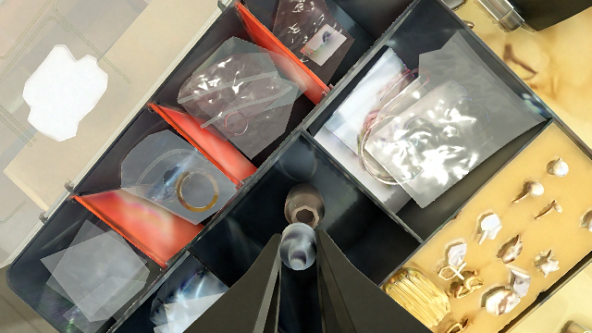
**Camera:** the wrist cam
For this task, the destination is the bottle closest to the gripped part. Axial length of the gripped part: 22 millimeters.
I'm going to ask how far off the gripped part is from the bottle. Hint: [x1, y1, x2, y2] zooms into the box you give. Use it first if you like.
[250, 180, 350, 280]
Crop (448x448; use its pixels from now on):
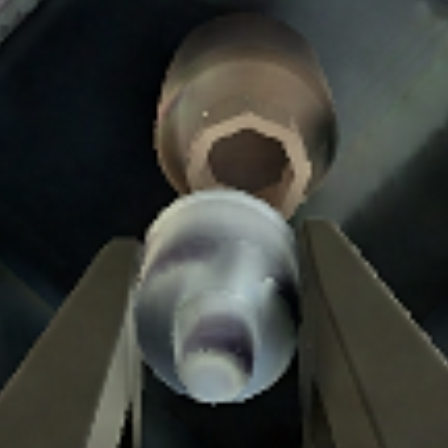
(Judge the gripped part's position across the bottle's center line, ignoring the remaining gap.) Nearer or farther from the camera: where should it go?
nearer
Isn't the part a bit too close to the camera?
No
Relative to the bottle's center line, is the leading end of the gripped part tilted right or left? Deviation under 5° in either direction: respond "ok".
ok
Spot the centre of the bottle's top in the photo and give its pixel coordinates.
(247, 174)
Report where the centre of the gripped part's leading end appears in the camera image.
(222, 268)
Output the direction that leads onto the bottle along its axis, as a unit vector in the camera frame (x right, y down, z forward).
[0.04, -0.09, 0.99]
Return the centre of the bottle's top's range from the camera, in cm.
11.5 cm
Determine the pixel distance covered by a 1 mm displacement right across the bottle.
9.7
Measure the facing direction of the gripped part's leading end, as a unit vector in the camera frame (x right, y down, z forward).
[0.04, -0.09, 1.00]
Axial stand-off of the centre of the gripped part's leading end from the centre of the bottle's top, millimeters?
2.6 mm
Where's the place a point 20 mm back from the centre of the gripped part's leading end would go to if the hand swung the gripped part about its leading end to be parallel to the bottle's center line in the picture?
(216, 362)
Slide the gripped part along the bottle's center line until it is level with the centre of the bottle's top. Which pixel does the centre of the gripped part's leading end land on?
(222, 258)
